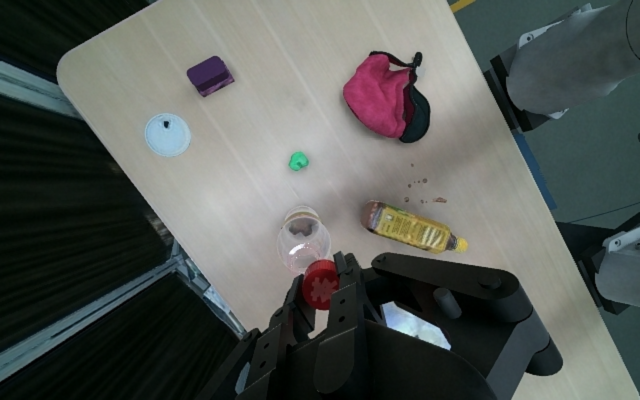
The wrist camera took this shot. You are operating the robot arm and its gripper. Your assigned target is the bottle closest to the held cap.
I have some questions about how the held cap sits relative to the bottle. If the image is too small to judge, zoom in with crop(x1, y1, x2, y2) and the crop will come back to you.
crop(280, 220, 390, 330)
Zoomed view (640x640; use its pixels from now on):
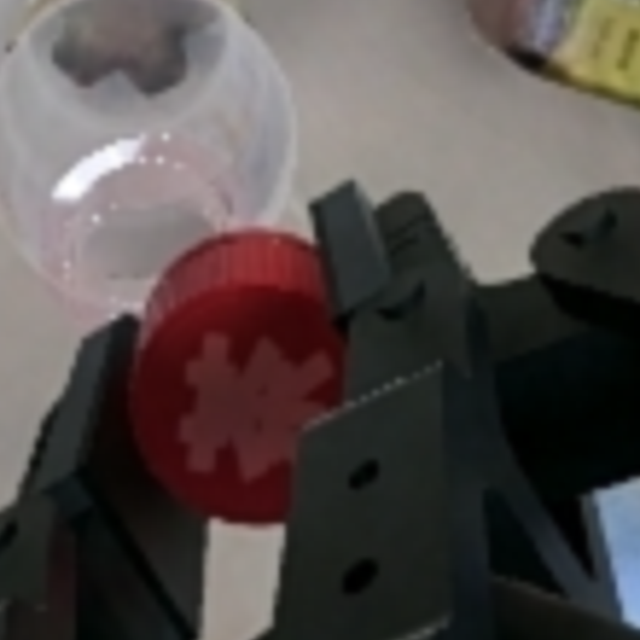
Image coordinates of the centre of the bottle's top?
[153, 282]
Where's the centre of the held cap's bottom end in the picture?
[256, 342]
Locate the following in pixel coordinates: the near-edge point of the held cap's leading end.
[236, 229]
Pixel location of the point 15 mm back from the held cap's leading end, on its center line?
[257, 405]
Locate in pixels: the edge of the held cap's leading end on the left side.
[141, 361]
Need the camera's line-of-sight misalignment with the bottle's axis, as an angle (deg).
23.3 degrees
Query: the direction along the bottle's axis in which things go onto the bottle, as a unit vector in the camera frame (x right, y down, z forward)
[-0.11, -0.07, 0.99]
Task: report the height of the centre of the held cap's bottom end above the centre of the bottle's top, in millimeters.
14.0 mm
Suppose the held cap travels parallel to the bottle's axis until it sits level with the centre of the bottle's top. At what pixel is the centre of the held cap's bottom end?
[243, 294]
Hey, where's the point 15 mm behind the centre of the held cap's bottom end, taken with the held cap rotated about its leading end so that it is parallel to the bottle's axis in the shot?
[273, 405]
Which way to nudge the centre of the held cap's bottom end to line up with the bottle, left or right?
Left
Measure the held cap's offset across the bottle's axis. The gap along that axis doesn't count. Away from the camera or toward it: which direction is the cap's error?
Away from the camera.
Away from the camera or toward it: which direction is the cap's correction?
Toward the camera.
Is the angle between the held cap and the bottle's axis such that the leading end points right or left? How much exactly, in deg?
Right, 6.9 degrees
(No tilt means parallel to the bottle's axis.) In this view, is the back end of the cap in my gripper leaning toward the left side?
Yes
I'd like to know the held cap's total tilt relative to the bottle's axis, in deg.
7.0 degrees
